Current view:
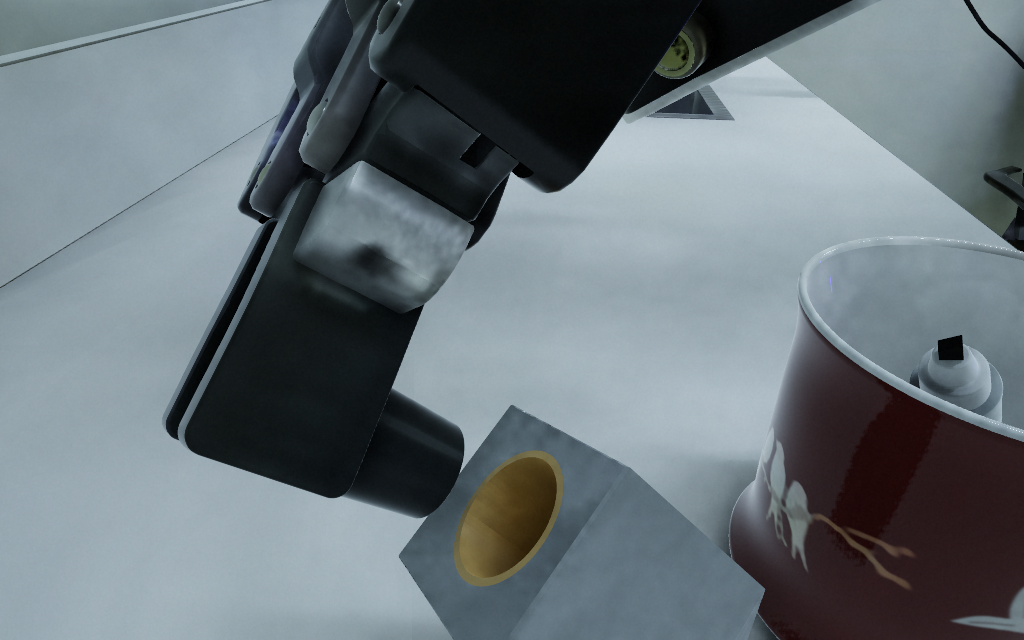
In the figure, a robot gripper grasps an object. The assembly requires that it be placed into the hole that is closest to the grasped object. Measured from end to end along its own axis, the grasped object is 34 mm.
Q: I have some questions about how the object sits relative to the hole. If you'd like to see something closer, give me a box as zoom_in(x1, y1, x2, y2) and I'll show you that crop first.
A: zoom_in(320, 330, 630, 640)
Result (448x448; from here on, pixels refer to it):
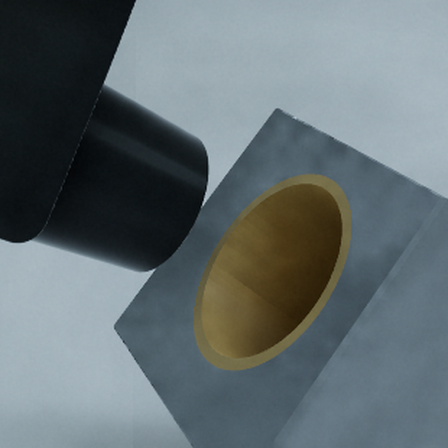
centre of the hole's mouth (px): [269, 266]
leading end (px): [165, 202]
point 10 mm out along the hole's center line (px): [211, 223]
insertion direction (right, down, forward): [0.66, 0.62, 0.43]
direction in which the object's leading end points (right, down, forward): [0.74, 0.45, 0.50]
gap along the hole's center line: 14.1 mm
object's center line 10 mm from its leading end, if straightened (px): [102, 156]
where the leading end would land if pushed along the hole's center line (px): [246, 261]

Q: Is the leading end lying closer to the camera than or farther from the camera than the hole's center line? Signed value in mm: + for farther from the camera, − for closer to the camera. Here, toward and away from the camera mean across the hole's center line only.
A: 4.5

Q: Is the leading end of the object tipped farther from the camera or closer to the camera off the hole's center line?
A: farther

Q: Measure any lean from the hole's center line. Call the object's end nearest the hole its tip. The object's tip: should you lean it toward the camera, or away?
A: toward

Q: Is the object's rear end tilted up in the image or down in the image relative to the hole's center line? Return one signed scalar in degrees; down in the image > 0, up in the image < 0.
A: 11
